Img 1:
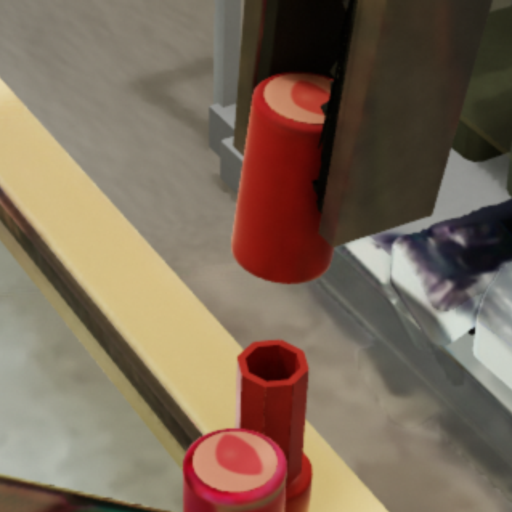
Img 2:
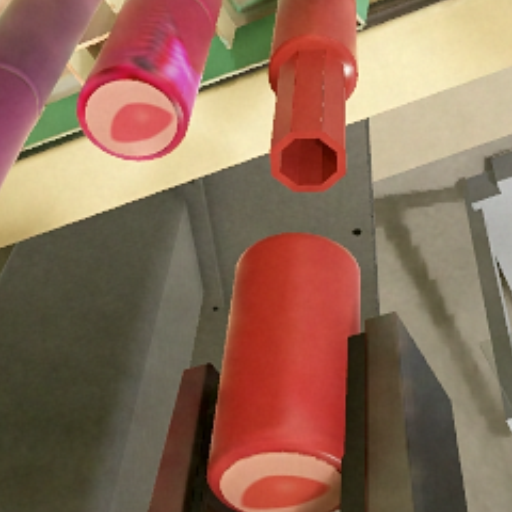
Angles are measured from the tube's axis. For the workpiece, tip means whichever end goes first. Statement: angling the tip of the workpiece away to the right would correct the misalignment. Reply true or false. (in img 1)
true
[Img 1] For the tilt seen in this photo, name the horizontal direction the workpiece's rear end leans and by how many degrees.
Right, 6°
